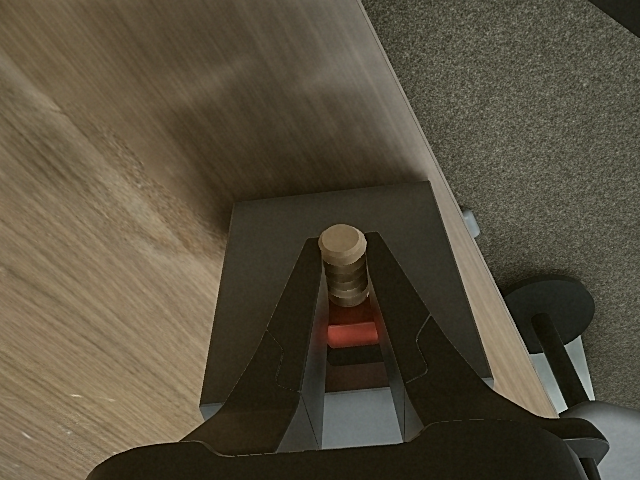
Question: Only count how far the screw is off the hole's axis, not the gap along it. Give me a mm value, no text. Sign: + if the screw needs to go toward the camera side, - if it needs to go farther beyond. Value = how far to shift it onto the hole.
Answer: 2.5
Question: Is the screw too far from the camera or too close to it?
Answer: Too far from the camera, by 2.5 mm.
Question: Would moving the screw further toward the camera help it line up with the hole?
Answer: Yes
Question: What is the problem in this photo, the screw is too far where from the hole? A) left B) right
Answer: A
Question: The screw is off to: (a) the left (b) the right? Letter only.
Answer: a
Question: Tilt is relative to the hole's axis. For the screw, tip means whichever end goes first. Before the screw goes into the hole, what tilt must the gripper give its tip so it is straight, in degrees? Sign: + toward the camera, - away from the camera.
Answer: +10.5°
